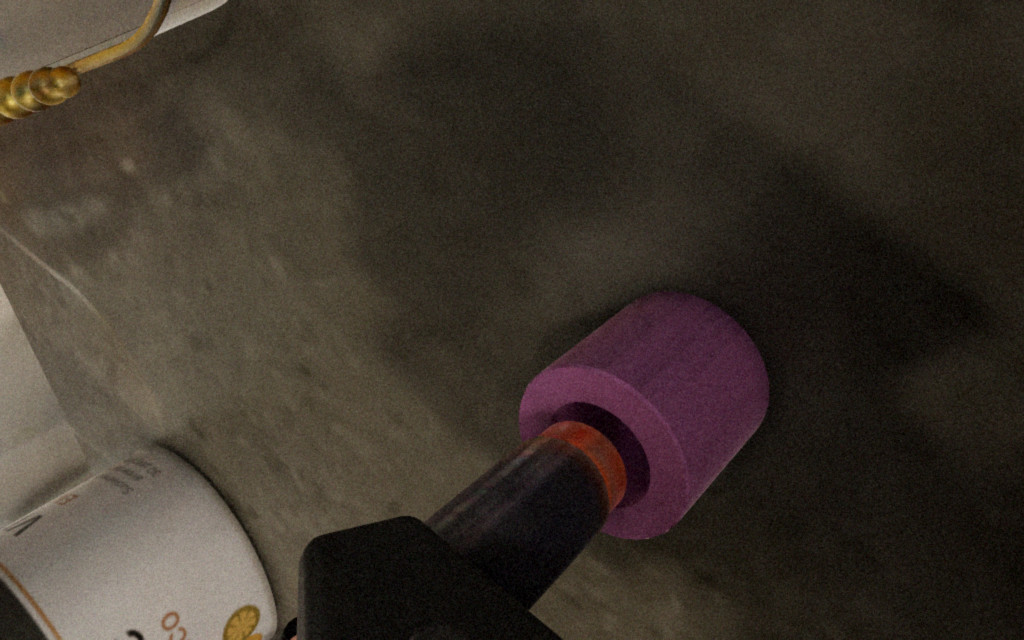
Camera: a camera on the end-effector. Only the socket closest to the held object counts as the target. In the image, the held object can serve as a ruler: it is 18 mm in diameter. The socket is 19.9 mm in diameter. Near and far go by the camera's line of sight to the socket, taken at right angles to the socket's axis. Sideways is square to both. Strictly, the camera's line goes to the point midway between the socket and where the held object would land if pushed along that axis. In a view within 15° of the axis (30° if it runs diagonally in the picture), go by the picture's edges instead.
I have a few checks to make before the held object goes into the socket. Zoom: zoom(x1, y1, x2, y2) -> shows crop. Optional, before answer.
zoom(350, 280, 710, 640)
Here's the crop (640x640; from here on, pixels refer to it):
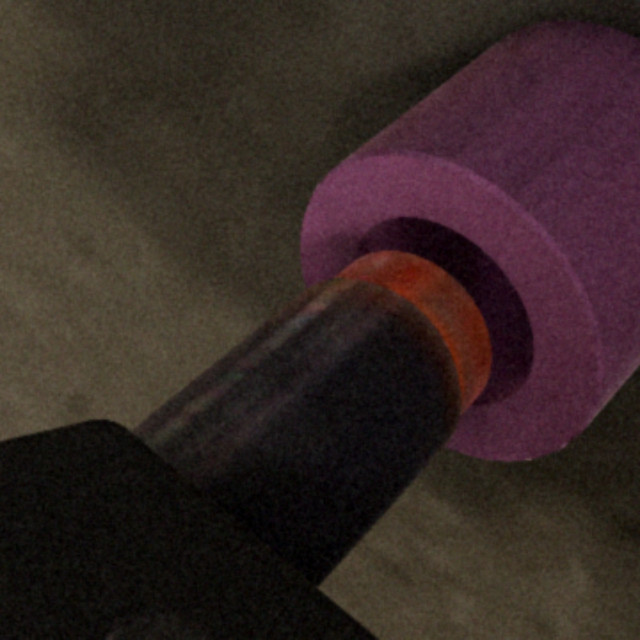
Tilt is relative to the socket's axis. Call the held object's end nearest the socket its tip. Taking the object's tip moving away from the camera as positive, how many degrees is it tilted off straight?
9°
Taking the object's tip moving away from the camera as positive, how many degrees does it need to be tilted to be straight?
-9°
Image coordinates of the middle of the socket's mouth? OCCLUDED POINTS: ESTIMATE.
x=439, y=312
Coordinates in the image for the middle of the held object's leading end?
x=411, y=331
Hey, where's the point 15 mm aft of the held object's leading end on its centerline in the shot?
x=326, y=412
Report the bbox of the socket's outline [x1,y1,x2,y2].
[352, 217, 533, 404]
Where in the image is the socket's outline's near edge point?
x=494, y=260
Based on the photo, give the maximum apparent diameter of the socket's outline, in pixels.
219
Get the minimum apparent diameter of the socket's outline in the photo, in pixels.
142
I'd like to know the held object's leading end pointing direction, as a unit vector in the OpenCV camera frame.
[0.54, -0.32, 0.78]
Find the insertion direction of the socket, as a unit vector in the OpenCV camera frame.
[0.61, -0.41, 0.68]
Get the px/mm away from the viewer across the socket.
7.2
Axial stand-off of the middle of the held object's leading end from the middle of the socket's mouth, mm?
4 mm
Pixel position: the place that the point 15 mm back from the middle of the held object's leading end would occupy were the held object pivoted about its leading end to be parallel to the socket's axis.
x=312, y=425
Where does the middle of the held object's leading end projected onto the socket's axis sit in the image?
x=417, y=333
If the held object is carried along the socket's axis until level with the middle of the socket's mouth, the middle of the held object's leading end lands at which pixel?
x=434, y=310
